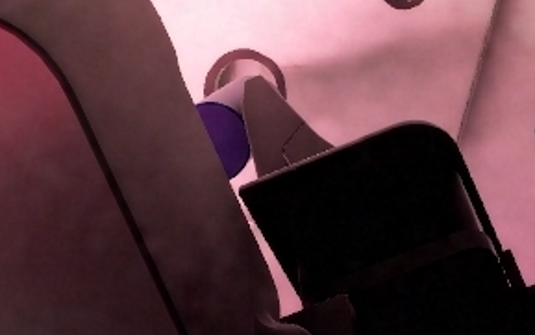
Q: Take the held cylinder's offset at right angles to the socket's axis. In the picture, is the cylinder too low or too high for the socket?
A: It's too low in the picture.
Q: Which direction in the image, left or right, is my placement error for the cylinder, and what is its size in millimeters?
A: Right, 4.3 mm
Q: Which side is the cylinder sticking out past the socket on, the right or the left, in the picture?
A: right
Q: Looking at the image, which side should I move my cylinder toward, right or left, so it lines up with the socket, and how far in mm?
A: Left, 4.3 mm
